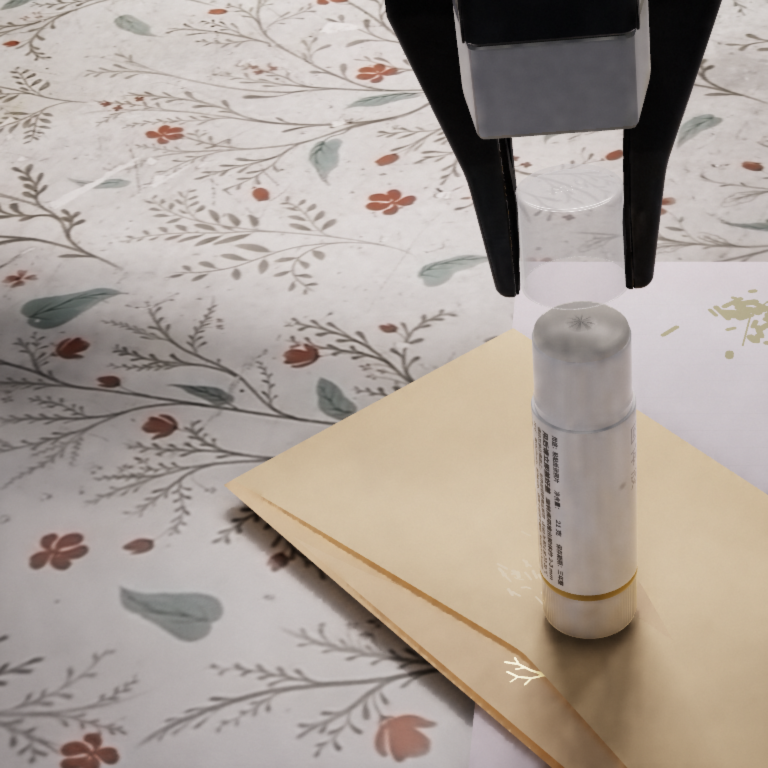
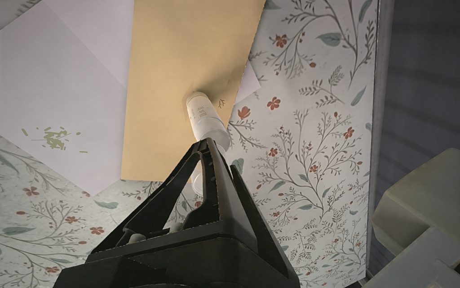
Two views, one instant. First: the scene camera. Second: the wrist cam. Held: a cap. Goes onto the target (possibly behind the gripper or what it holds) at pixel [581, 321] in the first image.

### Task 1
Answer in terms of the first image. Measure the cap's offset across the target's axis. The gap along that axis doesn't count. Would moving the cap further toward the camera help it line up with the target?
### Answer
Yes

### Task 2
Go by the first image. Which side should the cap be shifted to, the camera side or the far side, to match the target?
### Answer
The camera side, 8.8 mm.

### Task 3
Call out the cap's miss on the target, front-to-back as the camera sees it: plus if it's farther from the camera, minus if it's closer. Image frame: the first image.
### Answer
+8.8 mm

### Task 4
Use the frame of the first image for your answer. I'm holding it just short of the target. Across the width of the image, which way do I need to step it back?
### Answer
To the right.

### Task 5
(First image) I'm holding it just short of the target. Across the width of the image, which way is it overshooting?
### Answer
To the left.

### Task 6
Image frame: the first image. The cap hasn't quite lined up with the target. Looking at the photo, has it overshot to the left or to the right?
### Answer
It has overshot to the left.

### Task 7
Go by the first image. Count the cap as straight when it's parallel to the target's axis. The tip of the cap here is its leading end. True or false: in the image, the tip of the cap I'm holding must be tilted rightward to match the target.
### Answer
False

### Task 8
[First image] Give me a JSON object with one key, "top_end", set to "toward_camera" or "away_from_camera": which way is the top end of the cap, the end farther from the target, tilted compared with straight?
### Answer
{"top_end": "away_from_camera"}

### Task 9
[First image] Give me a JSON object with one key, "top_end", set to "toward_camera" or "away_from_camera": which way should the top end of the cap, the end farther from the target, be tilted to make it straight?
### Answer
{"top_end": "toward_camera"}
